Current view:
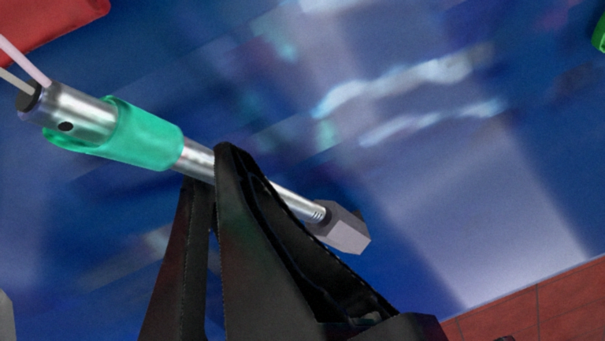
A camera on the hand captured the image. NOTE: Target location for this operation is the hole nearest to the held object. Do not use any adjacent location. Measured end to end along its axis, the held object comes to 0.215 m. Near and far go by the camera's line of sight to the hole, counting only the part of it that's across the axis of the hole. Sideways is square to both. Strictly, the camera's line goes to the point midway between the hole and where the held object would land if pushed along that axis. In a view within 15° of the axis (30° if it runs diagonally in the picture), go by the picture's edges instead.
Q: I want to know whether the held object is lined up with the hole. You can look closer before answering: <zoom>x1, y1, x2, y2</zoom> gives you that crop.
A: <zoom>270, 160, 370, 260</zoom>
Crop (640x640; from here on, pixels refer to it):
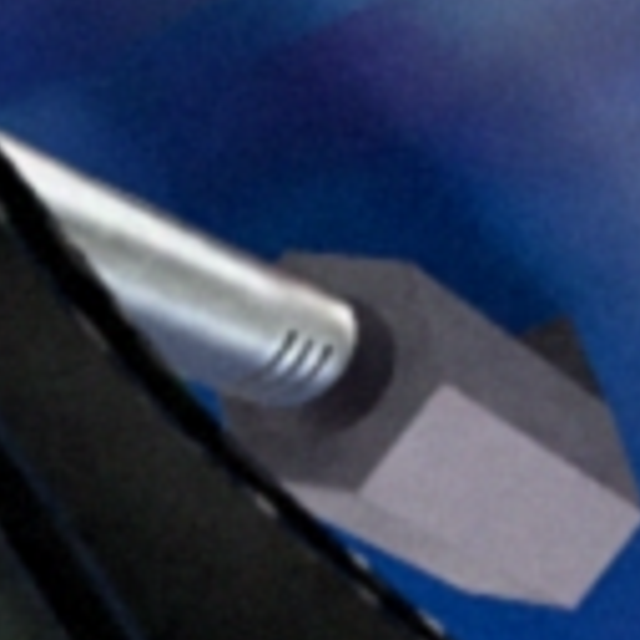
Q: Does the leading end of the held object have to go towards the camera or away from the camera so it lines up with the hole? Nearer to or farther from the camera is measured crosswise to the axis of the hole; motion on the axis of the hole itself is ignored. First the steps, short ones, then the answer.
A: Leading end at (299, 347), hole at (321, 368)
Gap along the axis ≈ 7.1 mm
Pushed straight in, it lands at (340, 372)
Its miss has a component of 18.5 px towards the camera
Scale that way ≈ 11.57 px/mm
Offset = 18.5 / 11.57 = 1.6 mm
Final answer: Away
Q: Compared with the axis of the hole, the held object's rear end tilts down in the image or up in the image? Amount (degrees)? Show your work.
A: Leading end at (299, 347)
20 mm back along its center line: (164, 290)
If it were straight, that would be at (170, 267)
The difference has a component of 22.4 px down in the image
At about 15.01 px/mm, that's 22.4 / 15.01 = 1.5 mm
Its rear end leans asin(1.5 / 20) = 4° that way, so its leading end points up in the image
Final answer: Down, 4 deg
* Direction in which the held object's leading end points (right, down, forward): [0.48, 0.27, 0.83]
